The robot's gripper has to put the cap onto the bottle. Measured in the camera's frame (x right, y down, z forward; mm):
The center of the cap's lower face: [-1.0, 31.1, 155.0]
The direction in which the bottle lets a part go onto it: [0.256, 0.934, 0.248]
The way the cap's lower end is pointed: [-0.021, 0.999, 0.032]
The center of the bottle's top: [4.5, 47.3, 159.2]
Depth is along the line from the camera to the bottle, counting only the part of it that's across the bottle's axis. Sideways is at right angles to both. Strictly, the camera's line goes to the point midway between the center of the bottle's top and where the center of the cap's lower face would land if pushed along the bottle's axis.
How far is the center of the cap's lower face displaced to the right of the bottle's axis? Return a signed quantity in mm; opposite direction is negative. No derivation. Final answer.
-1

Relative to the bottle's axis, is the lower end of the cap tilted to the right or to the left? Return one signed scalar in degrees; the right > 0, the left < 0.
-17

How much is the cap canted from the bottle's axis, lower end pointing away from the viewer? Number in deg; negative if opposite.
-11
